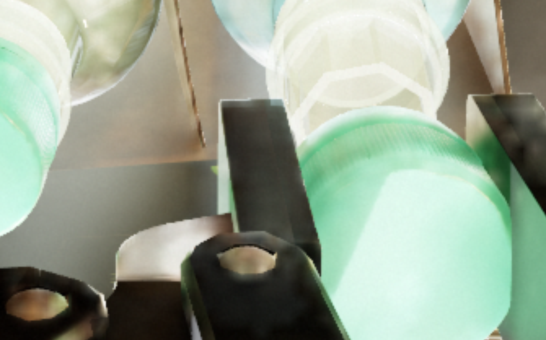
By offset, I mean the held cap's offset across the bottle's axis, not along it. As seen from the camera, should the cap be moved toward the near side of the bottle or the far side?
far
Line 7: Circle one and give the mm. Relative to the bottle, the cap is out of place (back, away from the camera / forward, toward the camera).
Forward, toward the camera, 1.9 mm
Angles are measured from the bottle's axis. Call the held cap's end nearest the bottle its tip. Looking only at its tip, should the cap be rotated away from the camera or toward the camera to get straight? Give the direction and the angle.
Toward the camera, 8.5°
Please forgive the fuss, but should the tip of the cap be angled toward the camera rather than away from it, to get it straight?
Yes
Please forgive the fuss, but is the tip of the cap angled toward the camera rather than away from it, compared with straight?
No
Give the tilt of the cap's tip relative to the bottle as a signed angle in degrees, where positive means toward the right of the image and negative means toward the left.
-5.8°
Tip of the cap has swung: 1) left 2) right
1
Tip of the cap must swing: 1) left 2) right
2
